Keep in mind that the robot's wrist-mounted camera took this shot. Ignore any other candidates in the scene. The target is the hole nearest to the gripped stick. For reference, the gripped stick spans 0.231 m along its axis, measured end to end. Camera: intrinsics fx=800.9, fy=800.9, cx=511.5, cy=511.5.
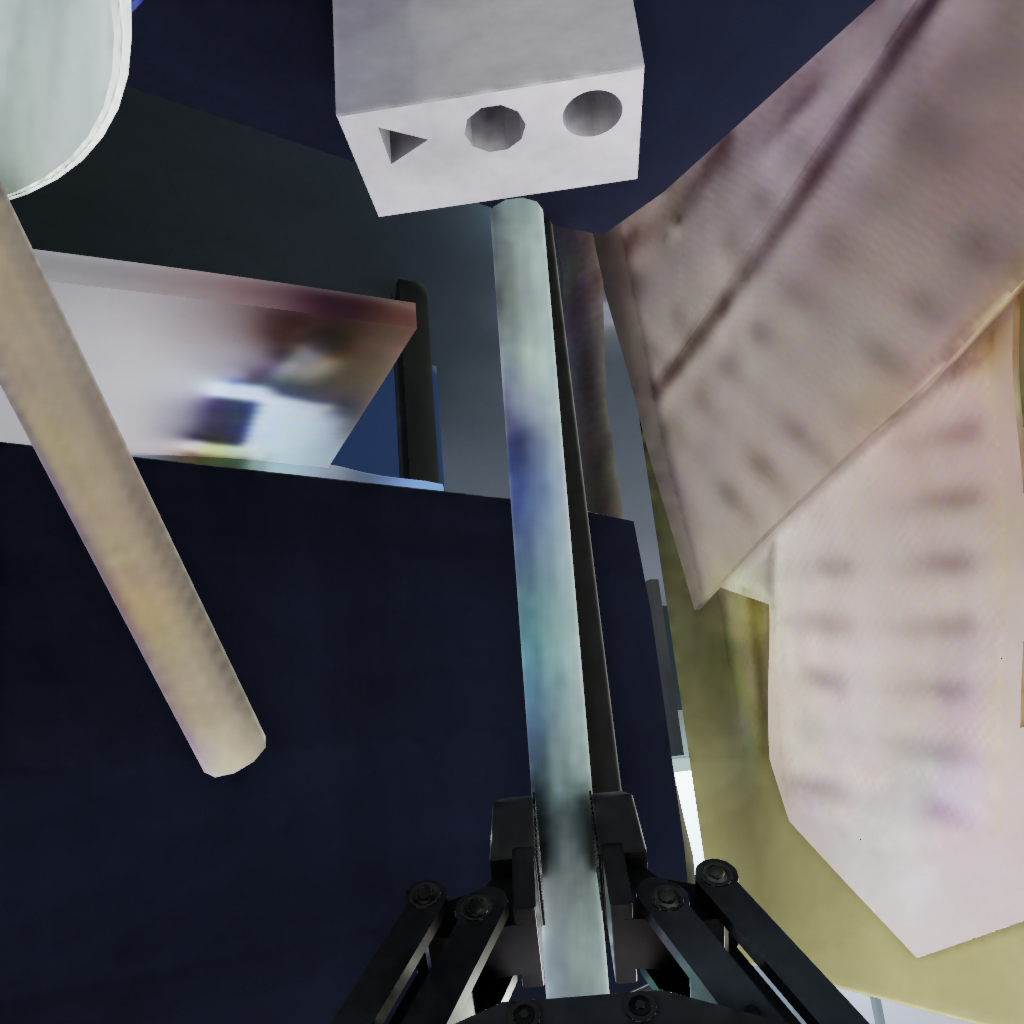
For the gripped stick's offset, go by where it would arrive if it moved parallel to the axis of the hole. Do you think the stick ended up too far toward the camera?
No
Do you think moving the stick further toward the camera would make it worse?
No
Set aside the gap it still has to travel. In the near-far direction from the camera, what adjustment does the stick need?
Move it nearer the camera.
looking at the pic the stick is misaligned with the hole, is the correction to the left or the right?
to the left
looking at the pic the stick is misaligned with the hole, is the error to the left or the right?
to the right
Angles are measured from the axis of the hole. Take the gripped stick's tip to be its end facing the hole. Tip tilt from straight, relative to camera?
7° toward the camera.
